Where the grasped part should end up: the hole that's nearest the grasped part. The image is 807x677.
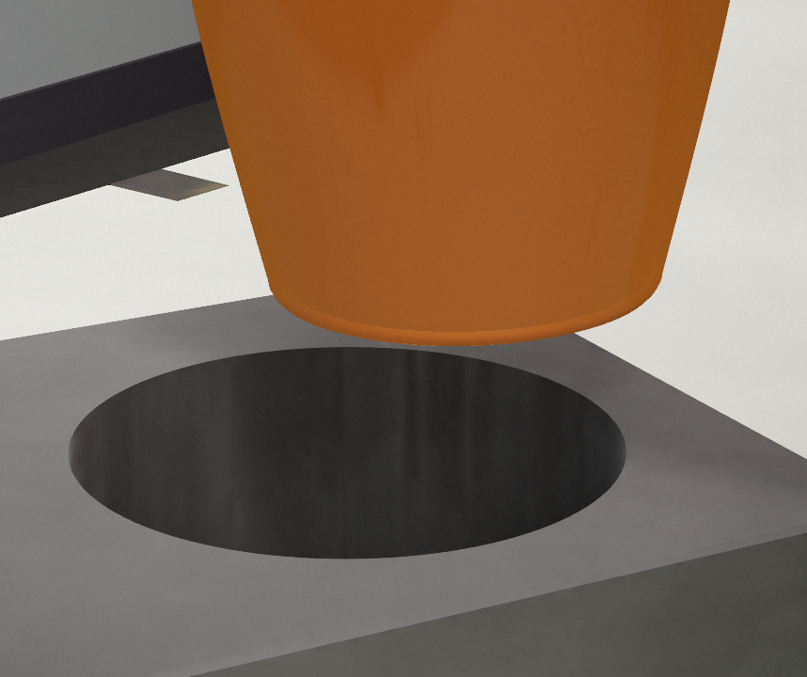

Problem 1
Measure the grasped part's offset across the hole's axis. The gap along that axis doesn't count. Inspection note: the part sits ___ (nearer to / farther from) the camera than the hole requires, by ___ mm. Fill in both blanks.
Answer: Farther from, 25.2 mm
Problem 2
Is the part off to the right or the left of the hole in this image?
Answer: The right
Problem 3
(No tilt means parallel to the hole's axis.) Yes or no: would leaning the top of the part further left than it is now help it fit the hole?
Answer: no
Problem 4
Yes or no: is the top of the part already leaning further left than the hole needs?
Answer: yes
